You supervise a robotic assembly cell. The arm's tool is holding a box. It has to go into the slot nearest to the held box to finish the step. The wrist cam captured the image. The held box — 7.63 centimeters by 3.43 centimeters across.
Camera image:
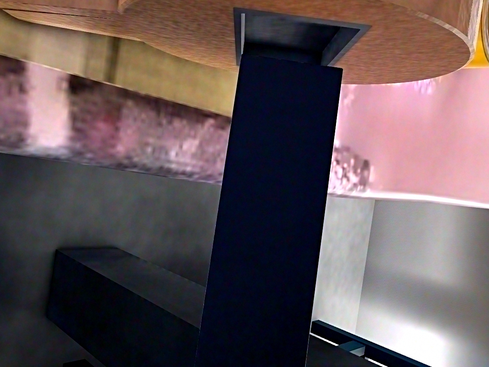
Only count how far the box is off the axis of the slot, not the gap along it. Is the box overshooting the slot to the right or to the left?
left
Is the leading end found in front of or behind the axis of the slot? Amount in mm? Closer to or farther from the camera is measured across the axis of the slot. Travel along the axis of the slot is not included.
behind, 6.1 mm
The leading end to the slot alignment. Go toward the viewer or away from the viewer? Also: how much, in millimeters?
toward, 6.1 mm
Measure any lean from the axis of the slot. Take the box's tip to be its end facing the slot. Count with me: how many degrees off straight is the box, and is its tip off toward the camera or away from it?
7.5 degrees, away from the camera.
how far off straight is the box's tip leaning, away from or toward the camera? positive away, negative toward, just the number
+7.5°
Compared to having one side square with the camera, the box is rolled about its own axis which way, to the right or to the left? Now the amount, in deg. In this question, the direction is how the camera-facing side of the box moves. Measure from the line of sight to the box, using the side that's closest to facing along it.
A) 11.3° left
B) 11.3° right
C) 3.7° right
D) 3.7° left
C
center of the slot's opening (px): [288, 50]
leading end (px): [280, 91]
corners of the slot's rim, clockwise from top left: [241, 13], [361, 29], [319, 74], [241, 64]
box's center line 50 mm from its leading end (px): [263, 211]
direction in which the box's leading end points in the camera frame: [0.15, -0.98, 0.10]
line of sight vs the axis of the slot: 76.5°
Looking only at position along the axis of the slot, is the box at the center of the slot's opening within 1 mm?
no
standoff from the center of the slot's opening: 15.6 mm
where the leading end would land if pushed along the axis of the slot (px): [285, 53]
